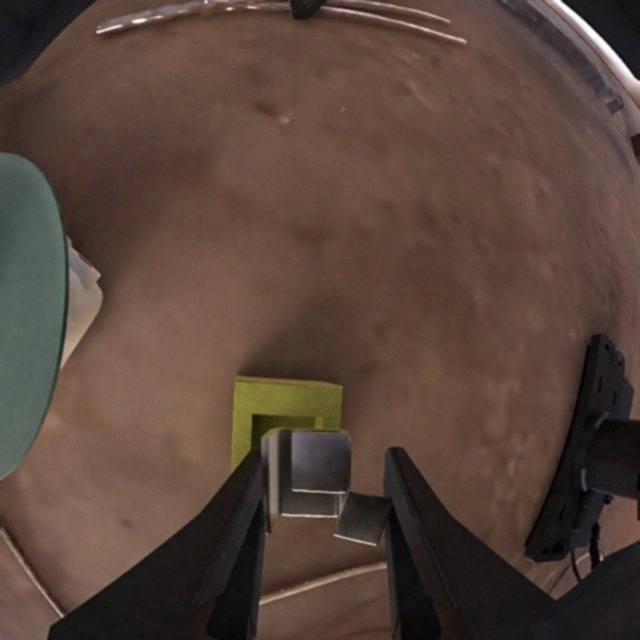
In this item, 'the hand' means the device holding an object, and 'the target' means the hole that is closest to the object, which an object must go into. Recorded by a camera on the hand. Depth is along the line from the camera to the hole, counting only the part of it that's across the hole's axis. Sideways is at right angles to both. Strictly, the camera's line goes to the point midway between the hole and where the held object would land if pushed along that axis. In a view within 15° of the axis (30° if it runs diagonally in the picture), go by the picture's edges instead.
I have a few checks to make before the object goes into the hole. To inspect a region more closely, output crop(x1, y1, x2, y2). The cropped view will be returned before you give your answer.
crop(200, 390, 390, 580)
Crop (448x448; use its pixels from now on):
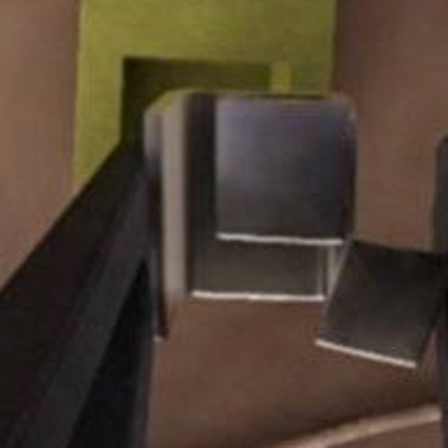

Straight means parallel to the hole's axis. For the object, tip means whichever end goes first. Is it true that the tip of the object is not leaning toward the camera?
Yes

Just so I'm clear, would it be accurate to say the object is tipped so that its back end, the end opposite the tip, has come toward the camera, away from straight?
Yes

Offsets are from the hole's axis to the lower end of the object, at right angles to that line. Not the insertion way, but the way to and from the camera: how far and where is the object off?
4 mm too far from the camera

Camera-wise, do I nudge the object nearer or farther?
nearer

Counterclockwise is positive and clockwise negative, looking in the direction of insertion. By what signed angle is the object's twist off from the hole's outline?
+2.9°

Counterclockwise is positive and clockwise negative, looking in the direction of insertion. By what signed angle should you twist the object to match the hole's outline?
-2.9°

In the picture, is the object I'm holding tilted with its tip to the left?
No

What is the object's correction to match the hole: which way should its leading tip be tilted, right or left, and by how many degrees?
Left, 12.5 degrees

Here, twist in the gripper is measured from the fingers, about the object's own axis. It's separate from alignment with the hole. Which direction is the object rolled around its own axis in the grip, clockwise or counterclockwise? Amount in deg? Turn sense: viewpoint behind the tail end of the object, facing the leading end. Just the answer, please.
Clockwise, 0.2 degrees

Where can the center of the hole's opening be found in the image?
(202, 158)

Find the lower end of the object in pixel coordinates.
(257, 195)

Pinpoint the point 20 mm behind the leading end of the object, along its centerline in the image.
(248, 243)

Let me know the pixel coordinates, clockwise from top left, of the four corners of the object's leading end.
(174, 88), (342, 91), (337, 293), (176, 288)

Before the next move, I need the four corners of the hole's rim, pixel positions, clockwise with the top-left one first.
(123, 55), (290, 62), (277, 248), (116, 248)

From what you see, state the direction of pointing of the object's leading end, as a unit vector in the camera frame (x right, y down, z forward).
[0.02, 0.17, 0.98]

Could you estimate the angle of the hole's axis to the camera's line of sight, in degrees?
19.2 degrees

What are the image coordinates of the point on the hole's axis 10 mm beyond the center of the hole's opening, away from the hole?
(212, 177)

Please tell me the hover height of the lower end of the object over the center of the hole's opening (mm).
14 mm

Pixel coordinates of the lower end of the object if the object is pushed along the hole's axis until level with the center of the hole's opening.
(238, 168)
